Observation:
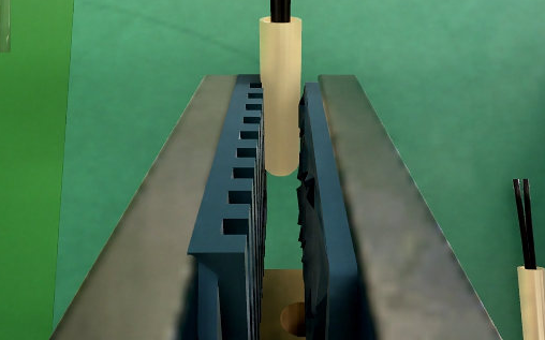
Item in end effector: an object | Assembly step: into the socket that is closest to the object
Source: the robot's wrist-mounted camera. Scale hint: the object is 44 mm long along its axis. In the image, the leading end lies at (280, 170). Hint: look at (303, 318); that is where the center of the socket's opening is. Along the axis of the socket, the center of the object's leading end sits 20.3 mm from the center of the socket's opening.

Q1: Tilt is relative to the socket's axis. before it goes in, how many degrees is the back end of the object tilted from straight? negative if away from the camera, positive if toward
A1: +3°

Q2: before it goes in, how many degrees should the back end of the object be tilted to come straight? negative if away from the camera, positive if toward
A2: -3°

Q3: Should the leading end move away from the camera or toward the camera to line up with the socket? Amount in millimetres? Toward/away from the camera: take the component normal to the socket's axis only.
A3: Toward, 8.9 mm

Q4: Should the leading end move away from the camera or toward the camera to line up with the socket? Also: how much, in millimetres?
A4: Toward, 8.9 mm

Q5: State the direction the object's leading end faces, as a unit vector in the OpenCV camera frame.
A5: [-0.01, 0.93, 0.38]

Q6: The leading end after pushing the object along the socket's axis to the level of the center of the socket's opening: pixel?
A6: (279, 279)

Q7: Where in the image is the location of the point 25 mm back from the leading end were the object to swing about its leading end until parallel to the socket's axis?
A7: (282, 4)
